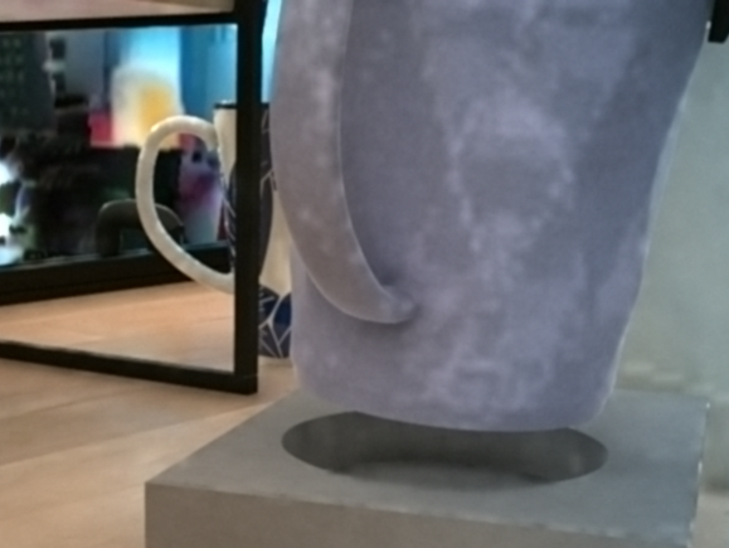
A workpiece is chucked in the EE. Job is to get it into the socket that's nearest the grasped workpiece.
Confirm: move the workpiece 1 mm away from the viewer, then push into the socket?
Not yet. That move goes the wrong way. Tilt the workpiece's rear end 4.0° to the left and 2.1° away from the viewer, pivoting on its leading end. Move the workpiece 1 mm toward the viewer. Then push it straight in.
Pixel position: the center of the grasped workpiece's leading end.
[446, 386]
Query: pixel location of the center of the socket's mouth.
[441, 443]
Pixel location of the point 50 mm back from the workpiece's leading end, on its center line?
[475, 156]
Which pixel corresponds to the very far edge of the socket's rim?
[443, 408]
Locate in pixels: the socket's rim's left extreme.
[282, 435]
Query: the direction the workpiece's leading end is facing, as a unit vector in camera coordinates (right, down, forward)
[-0.07, 0.94, 0.32]
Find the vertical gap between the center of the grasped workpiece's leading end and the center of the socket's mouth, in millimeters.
13 mm
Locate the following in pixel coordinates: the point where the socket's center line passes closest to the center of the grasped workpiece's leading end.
[444, 387]
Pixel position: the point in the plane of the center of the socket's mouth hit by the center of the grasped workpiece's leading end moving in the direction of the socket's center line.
[443, 442]
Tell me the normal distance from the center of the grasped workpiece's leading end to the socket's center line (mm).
1 mm
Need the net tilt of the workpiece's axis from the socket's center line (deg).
4.5°
